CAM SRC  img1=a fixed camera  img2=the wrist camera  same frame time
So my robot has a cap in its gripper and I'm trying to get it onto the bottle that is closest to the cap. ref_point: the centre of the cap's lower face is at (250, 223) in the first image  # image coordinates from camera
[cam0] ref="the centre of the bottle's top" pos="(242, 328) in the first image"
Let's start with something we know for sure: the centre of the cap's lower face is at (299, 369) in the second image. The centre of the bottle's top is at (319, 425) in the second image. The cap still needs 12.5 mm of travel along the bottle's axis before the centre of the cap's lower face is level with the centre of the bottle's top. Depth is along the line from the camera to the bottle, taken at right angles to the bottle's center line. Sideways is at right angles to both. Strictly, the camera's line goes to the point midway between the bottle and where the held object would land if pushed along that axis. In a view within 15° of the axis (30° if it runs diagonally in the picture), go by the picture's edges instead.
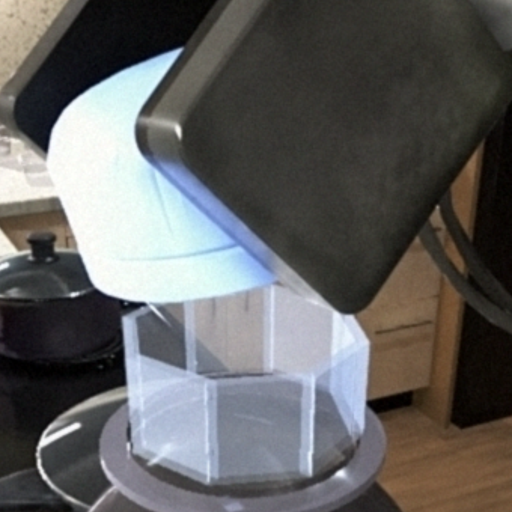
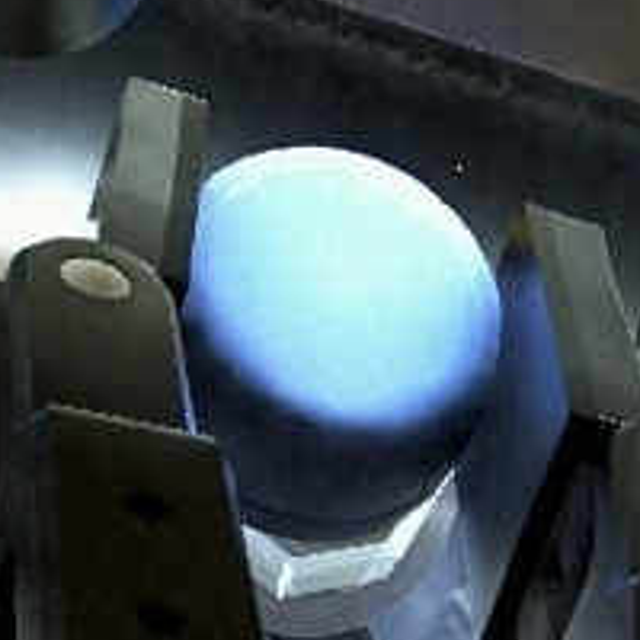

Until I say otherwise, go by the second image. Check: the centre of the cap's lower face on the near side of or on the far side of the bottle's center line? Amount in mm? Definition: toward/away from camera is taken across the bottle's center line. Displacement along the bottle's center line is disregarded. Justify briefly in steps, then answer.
The second image: lower end at (299, 369), bottle at (319, 425)
The first image: lower end at (250, 223), bottle at (242, 328)
Let g be the gap along the axis, d the offset away from the second image's camera, and s the offset to the right in the second image
s ≈ -3.6 mm
In the second image it looks 3.5 mm out along the axis: 0.27 g + 0.96 d + 0.03 s = 3.5
In the first image it looks 10.1 mm out along the axis: 0.92 g - 0.12 d + 0.38 s = 10.1
Solving: g = 12.5 mm, d = 0.2 mm
Answer: far side, 0.2 mm
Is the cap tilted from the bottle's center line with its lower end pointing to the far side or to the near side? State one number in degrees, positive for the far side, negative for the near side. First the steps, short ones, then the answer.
If it were straight, the cap would be seen about 17° from end-on
It's seen about 33° from end-on
Its upper end leans 33 - 17 = 16° to the far side, so its lower end points to the near side
Answer: -16
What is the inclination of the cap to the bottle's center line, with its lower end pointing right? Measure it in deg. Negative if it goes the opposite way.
-2
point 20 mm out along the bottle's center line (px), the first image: (240, 135)
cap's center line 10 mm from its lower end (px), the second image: (328, 312)
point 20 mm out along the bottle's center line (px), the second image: (346, 366)
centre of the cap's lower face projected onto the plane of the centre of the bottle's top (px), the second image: (285, 406)
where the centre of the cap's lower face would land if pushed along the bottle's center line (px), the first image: (251, 342)
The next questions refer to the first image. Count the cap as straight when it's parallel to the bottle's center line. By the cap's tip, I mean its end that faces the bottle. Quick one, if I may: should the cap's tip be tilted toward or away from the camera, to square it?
Toward
